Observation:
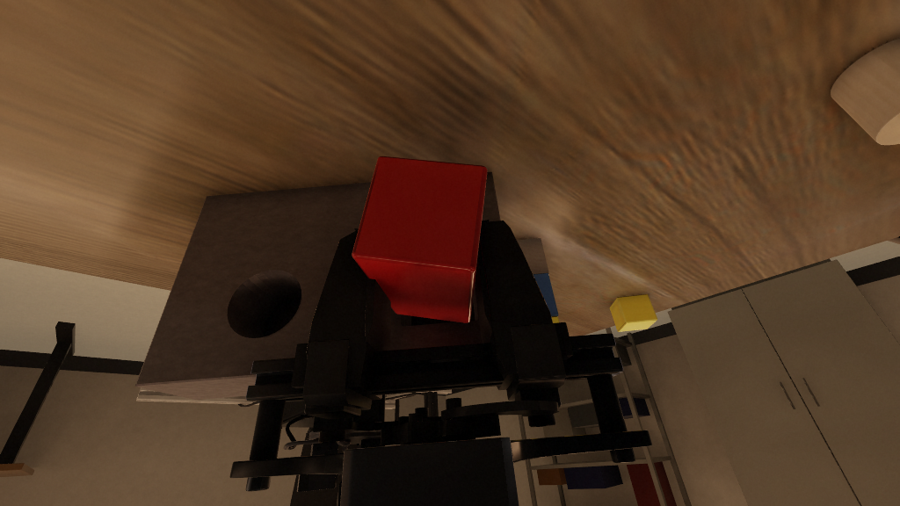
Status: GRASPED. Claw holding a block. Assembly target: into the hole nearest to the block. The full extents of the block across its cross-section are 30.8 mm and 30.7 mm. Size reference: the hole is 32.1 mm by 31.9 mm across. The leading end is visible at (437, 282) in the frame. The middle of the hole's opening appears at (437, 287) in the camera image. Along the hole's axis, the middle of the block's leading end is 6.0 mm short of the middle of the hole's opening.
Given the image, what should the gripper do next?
Swing the block's rear end 8° further from the camera, pivoting on its leading end. Twist it 12° anticlockwise, as seen from its rear end. Shift the block 1 mm further from the camera. Then guide it straight in.
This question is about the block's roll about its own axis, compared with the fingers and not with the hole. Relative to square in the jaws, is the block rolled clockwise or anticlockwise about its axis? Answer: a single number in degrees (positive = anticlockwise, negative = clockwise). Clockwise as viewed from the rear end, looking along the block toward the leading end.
-12
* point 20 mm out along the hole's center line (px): (433, 265)
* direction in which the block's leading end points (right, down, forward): [0.03, 0.39, 0.92]
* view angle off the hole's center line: 26°
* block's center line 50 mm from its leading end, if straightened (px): (423, 208)
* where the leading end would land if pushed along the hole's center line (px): (438, 288)
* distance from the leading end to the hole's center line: 1 mm
